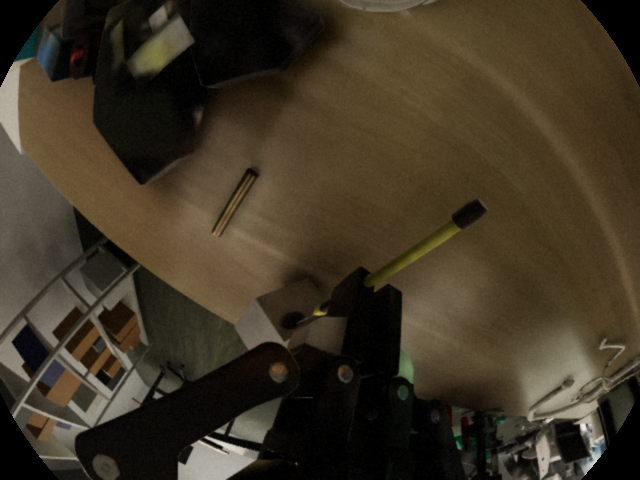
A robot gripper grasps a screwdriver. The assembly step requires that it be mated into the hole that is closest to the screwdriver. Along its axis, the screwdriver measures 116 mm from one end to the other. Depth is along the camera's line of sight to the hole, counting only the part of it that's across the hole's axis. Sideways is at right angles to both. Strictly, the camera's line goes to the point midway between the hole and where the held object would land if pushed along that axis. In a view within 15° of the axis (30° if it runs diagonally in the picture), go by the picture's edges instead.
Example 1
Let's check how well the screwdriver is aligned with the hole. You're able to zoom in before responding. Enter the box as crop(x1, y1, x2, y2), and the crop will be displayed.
crop(260, 270, 370, 380)
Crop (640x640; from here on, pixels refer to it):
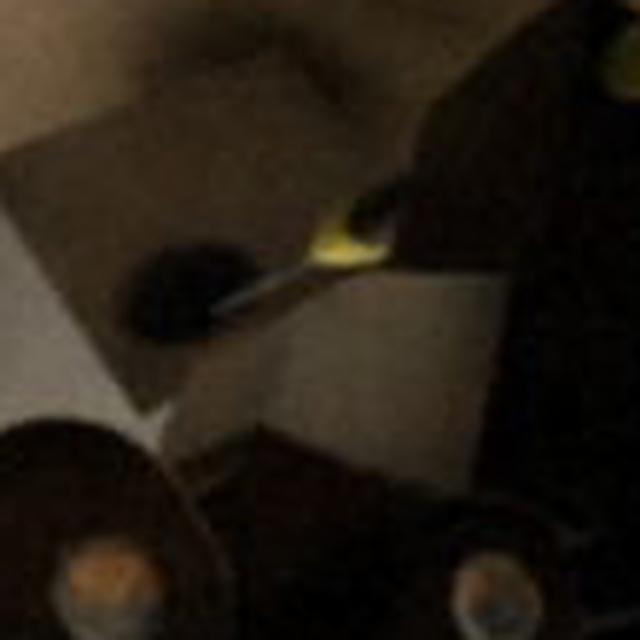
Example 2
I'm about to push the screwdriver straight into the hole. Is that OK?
No. Tilt the screwdriver's rear end 6 degrees toward the top of the picture and 10 degrees away from the viewer, pivoting on its leading end. Shift the screwdriver 3 mm toward the top of the picture and 6 mm away from the viewer. Then slide it straight in.
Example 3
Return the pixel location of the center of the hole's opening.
(191, 293)
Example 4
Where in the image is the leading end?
(206, 313)
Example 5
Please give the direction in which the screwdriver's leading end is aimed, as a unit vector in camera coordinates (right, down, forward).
[-0.51, 0.51, 0.69]
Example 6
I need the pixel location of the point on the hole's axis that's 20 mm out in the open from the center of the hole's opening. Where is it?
(287, 206)
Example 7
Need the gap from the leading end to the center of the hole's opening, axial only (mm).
7
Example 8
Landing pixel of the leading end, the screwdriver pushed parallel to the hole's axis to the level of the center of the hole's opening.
(177, 339)
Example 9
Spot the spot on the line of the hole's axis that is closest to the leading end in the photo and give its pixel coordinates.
(220, 267)
